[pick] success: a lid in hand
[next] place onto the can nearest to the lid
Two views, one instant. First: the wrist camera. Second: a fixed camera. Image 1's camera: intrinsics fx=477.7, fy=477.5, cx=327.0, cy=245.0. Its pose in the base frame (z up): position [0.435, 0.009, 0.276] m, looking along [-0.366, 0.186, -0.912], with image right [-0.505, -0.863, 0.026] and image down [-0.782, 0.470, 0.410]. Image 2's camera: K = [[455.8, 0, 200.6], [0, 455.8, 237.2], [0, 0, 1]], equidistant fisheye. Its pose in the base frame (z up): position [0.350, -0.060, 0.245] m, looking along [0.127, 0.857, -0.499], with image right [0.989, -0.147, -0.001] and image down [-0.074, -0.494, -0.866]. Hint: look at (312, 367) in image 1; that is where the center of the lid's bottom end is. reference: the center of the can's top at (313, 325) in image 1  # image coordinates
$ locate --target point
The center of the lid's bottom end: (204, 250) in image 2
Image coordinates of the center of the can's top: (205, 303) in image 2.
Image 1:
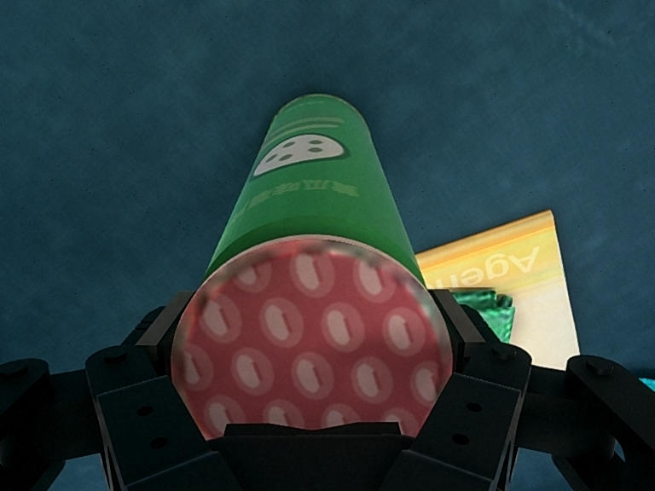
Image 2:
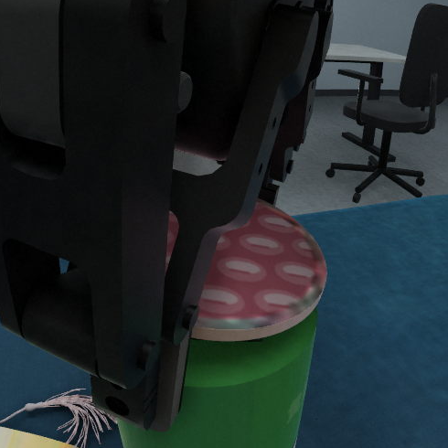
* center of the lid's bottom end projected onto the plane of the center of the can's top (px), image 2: (204, 302)
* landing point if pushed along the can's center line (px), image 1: (313, 326)
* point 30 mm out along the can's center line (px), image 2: (206, 215)

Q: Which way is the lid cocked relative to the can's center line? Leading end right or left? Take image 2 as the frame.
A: left

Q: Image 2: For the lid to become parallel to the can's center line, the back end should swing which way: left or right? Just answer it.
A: left
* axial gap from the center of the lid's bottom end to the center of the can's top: 18.5 mm
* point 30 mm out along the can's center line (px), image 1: (313, 397)

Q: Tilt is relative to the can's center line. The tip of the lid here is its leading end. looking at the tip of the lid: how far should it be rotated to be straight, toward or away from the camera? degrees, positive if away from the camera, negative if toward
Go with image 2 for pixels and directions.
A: -4°

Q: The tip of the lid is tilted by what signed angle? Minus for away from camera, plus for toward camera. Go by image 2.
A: -4°
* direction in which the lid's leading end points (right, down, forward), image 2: [-0.17, 0.82, 0.55]
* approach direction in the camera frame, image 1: [-0.03, -0.41, 0.91]
